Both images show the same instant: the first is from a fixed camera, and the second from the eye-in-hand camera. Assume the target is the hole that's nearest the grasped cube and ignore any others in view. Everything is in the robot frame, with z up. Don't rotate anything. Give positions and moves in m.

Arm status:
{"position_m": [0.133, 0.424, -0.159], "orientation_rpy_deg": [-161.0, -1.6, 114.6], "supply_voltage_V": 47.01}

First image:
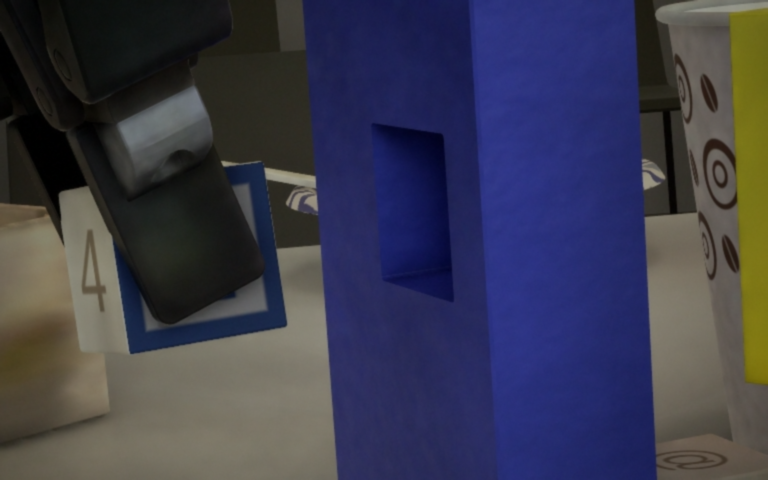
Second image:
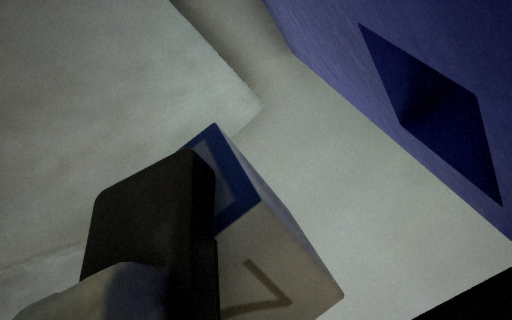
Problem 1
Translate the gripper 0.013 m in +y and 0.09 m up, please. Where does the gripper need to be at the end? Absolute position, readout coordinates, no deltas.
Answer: [0.133, 0.437, -0.069]
